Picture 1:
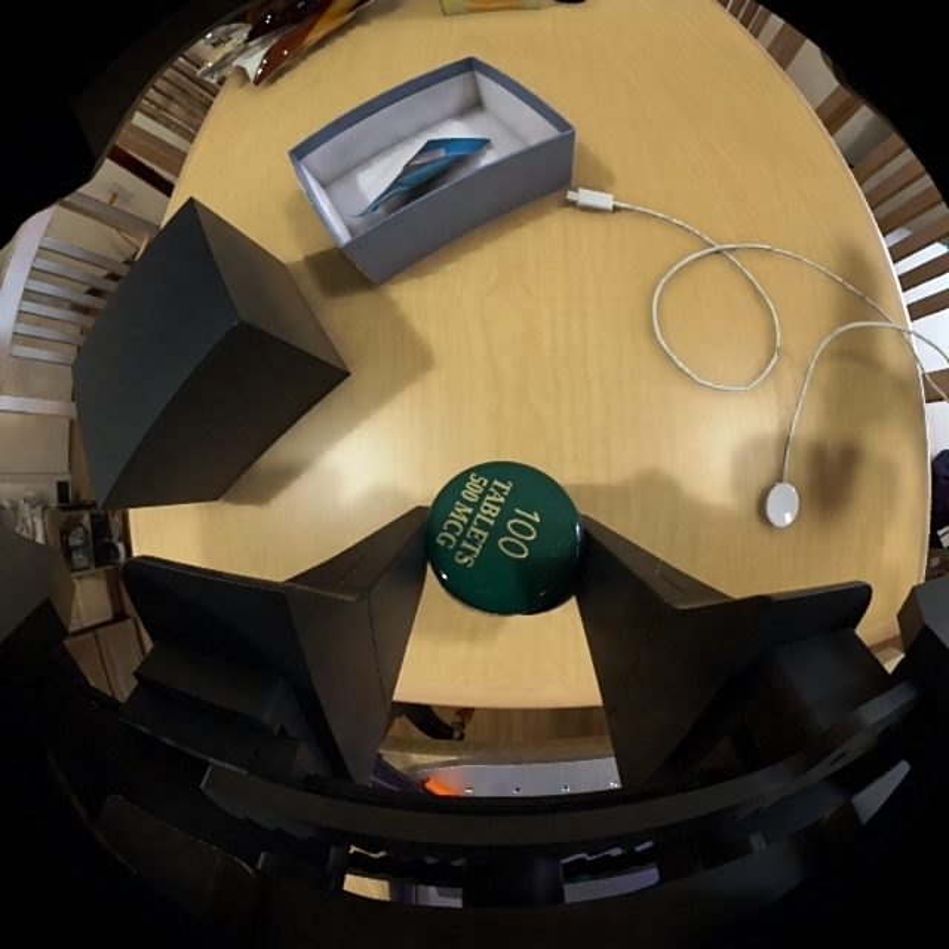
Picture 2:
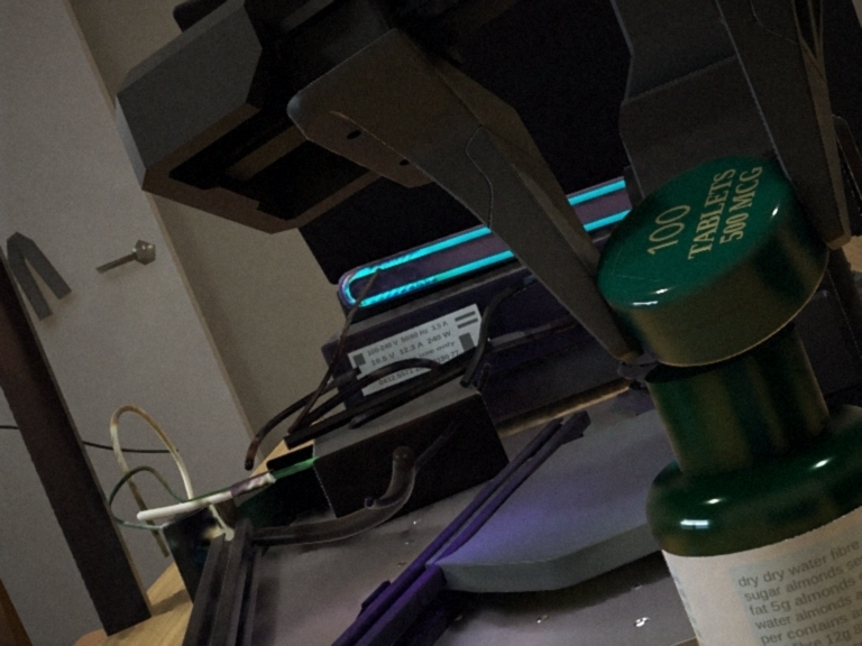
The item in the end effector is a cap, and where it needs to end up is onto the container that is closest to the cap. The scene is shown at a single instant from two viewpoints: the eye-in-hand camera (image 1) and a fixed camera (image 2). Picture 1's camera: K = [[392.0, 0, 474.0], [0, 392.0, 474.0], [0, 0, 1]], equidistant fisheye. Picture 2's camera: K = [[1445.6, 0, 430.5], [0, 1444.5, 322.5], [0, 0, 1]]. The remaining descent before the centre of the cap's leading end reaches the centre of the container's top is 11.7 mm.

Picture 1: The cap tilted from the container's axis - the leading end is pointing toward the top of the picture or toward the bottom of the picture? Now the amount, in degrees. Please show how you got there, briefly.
Leading end at x=499, y=548
10 mm back along its center line: x=503, y=539
If it were straight, that would be at x=496, y=555
The difference has a component of 15.5 px toward the top of the picture
At about 3.75 px/mm, that's 15.5 / 3.75 = 4.1 mm
Its rear end leans asin(4.1 / 10) = 24° that way, so its leading end points toward the bottom of the picture
So: Down, 24°
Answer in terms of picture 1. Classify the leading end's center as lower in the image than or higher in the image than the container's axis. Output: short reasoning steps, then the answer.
Leading end at x=499, y=548, container at x=525, y=569
Gap along the axis ≈ 11.7 mm
Pushed straight on, it lands at x=503, y=541
Its miss has a component of 28.1 px toward the top of the picture
Scale that way ≈ 3.08 px/mm
Offset = 28.1 / 3.08 = 9.1 mm
So: Higher
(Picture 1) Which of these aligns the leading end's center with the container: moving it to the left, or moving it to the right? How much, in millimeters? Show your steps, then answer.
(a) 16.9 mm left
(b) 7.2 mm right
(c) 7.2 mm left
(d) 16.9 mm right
Leading end at x=499, y=548, container at x=525, y=569
Gap along the axis ≈ 11.7 mm
Pushed straight on, it lands at x=503, y=541
Its miss has a component of 22.6 px to the left
Scale that way ≈ 3.16 px/mm
Offset = 22.6 / 3.16 = 7.2 mm
So: b
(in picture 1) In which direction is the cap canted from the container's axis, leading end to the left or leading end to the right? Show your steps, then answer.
Leading end at x=499, y=548
10 mm back along its center line: x=503, y=539
If it were straight, that would be at x=496, y=555
The difference has a component of 6.4 px to the right
At about 3.82 px/mm, that's 6.4 / 3.82 = 1.7 mm
Its rear end leans asin(1.7 / 10) = 10° that way, so its leading end points to the left
So: Left
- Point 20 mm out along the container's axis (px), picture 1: x=523, y=588
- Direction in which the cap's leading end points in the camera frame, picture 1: [-0.02, 0.41, 0.91]
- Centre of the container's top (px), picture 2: x=718, y=351
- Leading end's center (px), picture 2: x=732, y=291
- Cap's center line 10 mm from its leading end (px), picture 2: x=706, y=253
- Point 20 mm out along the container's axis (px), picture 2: x=682, y=257
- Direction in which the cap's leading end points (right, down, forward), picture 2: [0.57, 0.69, 0.44]
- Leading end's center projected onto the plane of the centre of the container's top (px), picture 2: x=754, y=348
